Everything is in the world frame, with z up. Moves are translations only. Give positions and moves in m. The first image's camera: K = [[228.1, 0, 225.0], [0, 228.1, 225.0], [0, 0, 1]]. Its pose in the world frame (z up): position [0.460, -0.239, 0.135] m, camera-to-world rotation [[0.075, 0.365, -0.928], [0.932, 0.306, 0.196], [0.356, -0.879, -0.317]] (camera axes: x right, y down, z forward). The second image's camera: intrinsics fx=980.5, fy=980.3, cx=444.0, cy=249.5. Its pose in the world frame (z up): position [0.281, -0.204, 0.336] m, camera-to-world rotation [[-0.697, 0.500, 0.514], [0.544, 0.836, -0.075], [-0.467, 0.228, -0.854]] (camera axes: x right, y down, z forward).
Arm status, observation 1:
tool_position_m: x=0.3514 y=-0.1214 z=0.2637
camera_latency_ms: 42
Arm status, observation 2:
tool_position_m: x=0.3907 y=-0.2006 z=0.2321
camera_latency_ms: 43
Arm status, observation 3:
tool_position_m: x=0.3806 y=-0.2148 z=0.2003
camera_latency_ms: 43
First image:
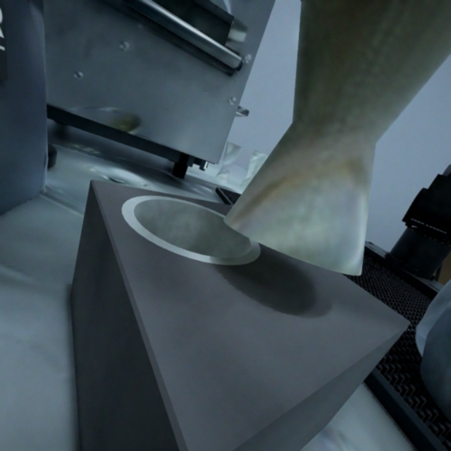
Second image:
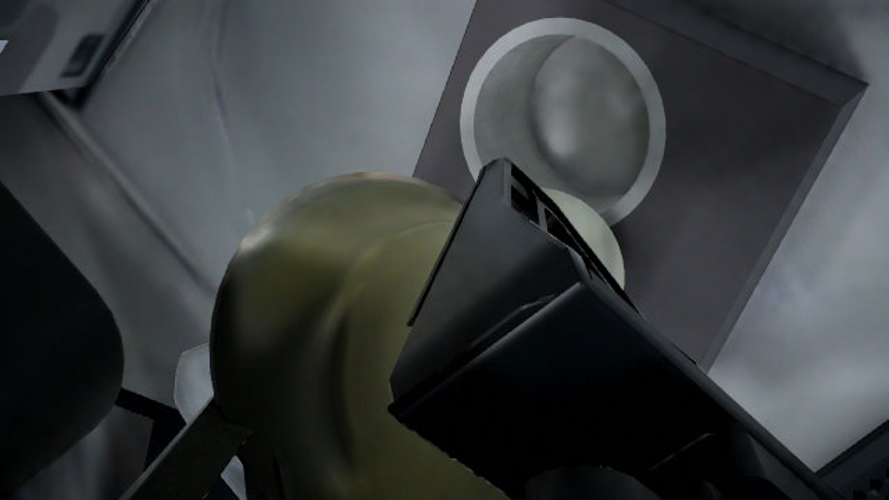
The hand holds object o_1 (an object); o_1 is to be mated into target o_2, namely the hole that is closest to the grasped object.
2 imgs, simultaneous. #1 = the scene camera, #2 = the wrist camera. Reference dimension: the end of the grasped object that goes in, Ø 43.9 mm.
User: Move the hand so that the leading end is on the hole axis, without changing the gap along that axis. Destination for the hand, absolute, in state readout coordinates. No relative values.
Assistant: x=0.3592 y=-0.2428 z=0.2003

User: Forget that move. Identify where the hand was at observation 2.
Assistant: x=0.3907 y=-0.2006 z=0.2321
